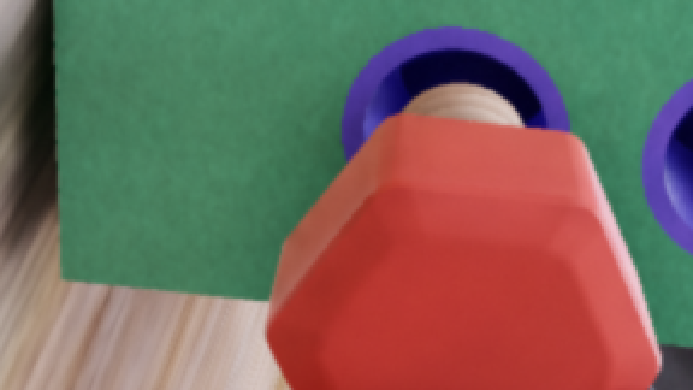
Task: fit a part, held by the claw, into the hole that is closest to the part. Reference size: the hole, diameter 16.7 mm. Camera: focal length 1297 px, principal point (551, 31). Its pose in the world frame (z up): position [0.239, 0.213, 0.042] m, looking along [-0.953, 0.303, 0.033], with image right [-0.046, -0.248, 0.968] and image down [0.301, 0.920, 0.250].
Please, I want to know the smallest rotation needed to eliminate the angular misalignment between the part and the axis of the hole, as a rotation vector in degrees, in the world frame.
[0, 7, 0]
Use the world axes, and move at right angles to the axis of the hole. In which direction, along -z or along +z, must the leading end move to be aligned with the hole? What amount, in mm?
0 mm
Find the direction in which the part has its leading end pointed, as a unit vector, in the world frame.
[-0.99, 0.00, -0.13]
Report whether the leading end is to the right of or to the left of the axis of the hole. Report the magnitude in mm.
0 mm
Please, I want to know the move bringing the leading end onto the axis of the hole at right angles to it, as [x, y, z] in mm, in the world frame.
[0.0, 0.1, -0.4]
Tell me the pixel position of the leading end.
(458, 143)
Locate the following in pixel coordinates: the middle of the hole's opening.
(455, 136)
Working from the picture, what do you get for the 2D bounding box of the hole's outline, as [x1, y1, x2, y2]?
[364, 49, 548, 220]
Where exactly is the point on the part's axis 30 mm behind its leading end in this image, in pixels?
(465, 324)
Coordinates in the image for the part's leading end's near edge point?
(477, 81)
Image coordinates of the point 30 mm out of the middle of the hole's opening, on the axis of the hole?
(405, 302)
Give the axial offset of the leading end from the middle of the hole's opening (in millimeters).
1 mm
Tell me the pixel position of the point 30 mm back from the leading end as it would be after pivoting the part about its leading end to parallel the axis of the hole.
(407, 313)
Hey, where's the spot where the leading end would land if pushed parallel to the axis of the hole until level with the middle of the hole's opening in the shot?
(460, 136)
